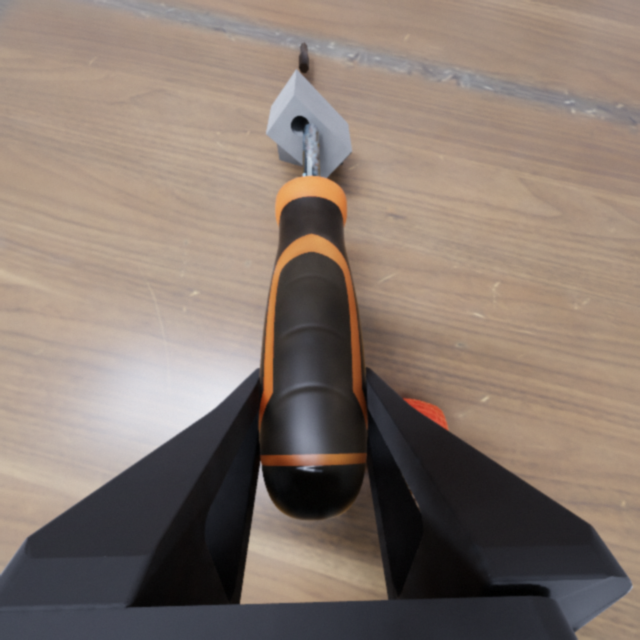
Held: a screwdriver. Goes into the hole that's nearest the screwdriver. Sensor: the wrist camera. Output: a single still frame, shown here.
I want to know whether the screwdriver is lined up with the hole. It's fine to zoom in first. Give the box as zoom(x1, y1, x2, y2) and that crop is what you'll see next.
zoom(280, 90, 380, 190)
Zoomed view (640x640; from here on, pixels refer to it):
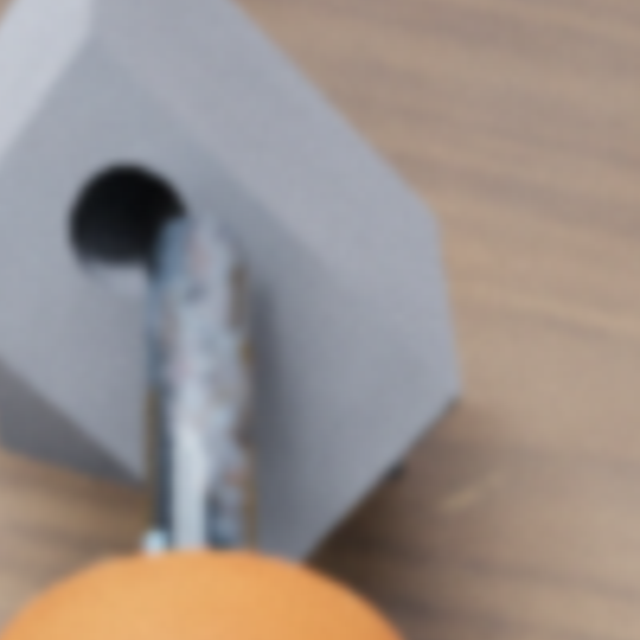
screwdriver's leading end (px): [197, 264]
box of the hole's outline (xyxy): [69, 165, 189, 296]
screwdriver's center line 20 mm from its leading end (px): [198, 437]
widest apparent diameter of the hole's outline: 133 px
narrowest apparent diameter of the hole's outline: 119 px
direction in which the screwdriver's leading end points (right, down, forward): [-0.02, -0.92, 0.40]
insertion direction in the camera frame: [-0.01, -0.82, 0.58]
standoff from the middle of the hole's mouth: 1.8 mm
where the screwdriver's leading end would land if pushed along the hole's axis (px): [197, 254]
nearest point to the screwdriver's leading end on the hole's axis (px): [128, 242]
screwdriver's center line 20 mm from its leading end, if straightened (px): [195, 386]
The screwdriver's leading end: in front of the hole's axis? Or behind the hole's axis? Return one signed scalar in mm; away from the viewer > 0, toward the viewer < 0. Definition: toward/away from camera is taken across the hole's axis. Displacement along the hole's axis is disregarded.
+1.3
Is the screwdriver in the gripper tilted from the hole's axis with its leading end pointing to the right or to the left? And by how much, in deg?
1.2 degrees left
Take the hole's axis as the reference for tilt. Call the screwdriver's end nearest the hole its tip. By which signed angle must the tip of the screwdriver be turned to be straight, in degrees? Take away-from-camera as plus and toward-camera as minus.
+11.6°
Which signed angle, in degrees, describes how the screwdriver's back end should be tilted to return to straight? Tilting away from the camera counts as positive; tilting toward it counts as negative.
-11.6°
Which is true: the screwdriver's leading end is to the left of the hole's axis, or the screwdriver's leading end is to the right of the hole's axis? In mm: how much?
5.6 mm right
